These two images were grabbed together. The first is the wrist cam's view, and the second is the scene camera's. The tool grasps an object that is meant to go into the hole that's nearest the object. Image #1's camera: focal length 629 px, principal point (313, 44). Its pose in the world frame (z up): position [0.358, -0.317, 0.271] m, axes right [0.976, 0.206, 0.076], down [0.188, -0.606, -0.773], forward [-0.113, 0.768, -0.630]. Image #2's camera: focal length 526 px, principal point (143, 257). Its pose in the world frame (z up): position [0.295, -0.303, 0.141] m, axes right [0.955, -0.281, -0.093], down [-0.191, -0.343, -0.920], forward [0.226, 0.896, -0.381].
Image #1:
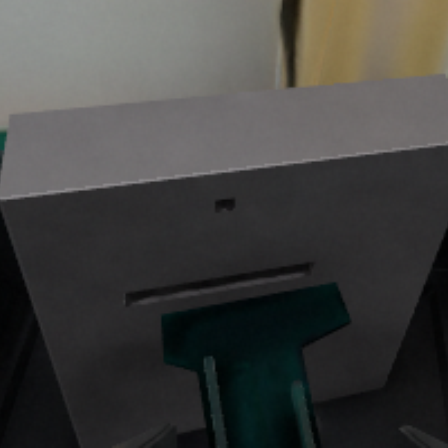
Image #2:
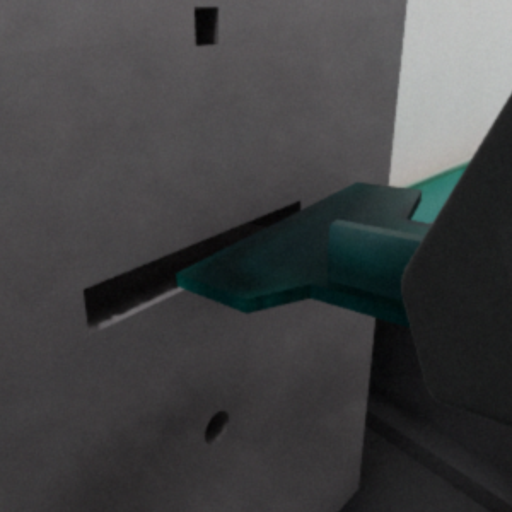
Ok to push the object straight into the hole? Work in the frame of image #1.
Not yet. Twist the object 3° clockwise, as seen from its tail end. Shift the object 7 mm left and 5 mm away from the camera. Then push it straight in.

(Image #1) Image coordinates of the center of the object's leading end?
(250, 297)

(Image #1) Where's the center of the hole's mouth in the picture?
(222, 283)

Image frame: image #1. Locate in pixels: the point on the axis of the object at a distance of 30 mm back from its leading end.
(273, 416)

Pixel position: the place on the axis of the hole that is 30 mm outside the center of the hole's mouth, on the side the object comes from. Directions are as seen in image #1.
(239, 394)

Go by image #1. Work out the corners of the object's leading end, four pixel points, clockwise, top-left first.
(160, 314), (334, 277), (334, 281), (161, 318)

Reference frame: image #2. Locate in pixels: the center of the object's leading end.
(277, 225)

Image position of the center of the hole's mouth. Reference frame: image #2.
(212, 256)

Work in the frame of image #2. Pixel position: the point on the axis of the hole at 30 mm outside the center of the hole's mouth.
(390, 308)

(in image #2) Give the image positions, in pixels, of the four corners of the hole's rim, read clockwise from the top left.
(83, 289), (301, 200), (299, 234), (88, 335)

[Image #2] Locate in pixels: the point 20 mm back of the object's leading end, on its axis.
(404, 254)

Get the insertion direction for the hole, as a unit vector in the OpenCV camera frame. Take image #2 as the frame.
[-0.67, -0.22, 0.71]

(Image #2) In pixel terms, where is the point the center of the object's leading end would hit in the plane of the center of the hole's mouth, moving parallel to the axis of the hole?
(235, 216)

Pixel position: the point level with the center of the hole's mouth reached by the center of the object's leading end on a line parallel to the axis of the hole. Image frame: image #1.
(245, 269)

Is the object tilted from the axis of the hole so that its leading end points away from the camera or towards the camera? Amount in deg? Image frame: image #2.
towards, 1°

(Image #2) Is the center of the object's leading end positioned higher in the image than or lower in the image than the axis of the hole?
higher

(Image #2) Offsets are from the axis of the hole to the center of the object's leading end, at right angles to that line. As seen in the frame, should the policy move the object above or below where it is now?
Below
